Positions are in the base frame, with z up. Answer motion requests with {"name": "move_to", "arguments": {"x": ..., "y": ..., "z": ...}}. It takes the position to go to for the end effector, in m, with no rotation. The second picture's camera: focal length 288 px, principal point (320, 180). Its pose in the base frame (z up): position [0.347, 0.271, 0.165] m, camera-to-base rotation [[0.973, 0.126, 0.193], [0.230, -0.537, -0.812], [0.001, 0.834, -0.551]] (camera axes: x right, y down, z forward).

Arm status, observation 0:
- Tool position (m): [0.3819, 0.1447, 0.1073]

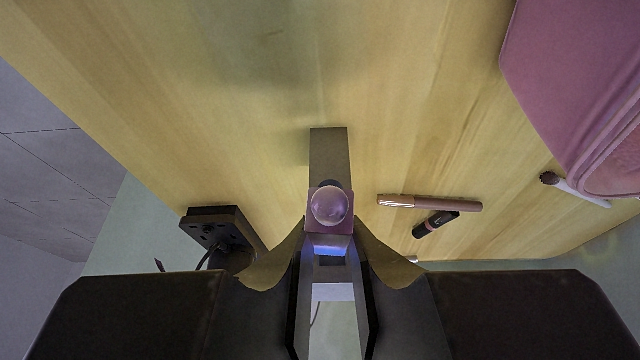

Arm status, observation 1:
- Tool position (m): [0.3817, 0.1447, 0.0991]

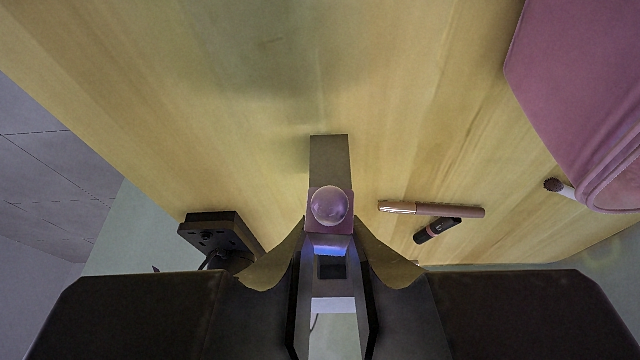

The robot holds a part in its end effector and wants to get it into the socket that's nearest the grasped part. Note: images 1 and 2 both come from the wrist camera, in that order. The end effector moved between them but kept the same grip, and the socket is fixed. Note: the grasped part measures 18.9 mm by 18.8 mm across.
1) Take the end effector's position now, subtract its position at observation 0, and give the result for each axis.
[-0.0002, 0.0000, -0.0082]
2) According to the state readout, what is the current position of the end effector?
[0.3817, 0.1447, 0.0991]
